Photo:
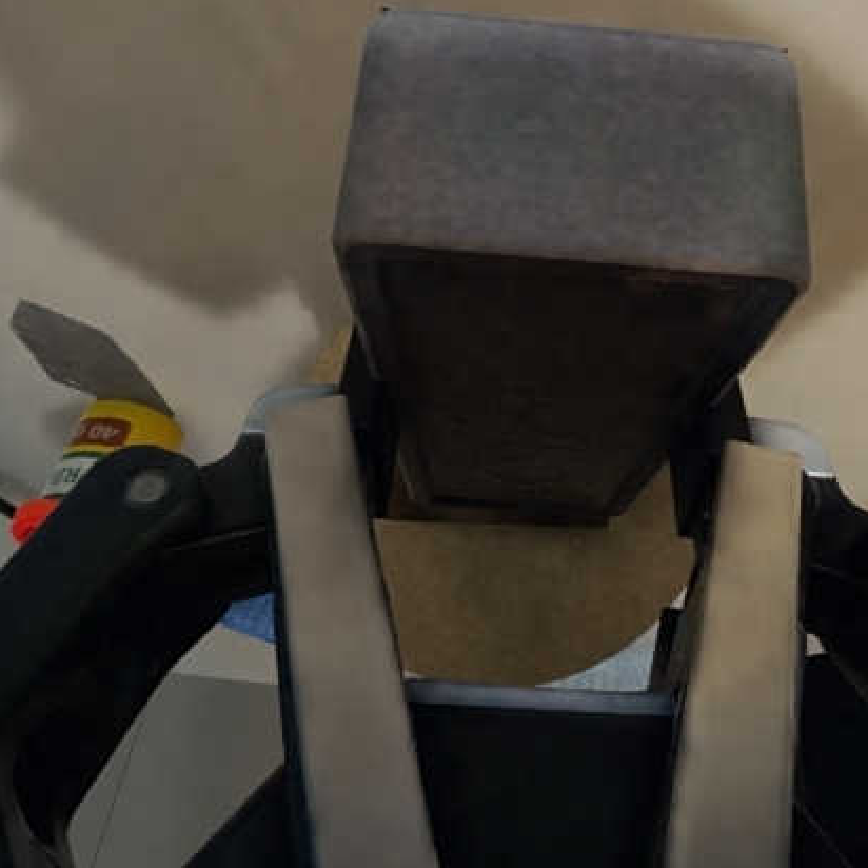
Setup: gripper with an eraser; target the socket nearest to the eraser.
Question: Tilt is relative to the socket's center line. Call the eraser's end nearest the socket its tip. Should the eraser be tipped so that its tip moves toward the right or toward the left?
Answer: Its tip should move toward the right.

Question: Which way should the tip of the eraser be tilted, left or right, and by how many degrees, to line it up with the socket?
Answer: Right, 10.3 degrees

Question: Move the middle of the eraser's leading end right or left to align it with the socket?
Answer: left

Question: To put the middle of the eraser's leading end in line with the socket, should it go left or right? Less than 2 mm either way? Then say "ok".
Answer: left

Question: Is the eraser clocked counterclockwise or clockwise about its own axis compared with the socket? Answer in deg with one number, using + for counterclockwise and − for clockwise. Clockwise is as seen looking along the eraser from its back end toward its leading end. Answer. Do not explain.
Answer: -0.3

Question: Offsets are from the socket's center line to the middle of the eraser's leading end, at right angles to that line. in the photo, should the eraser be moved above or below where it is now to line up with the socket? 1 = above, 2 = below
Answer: 1

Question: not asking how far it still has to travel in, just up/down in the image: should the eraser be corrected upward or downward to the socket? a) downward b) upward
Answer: b

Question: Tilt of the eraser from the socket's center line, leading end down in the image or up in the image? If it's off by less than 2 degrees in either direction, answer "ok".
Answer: down
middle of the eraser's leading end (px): (521, 451)
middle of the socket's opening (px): (498, 452)
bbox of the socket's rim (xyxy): [381, 381, 612, 528]
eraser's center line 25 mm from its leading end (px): (528, 420)
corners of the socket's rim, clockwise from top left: (395, 381), (612, 385), (609, 528), (381, 520)
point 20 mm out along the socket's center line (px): (484, 434)
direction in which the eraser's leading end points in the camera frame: [-0.09, 0.36, 0.93]

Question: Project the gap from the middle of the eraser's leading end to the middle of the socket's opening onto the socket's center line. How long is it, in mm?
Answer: Unclear when looking along the axis: probably 0 to 15 mm. A side view would settle it.
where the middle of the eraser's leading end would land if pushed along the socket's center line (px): (524, 456)
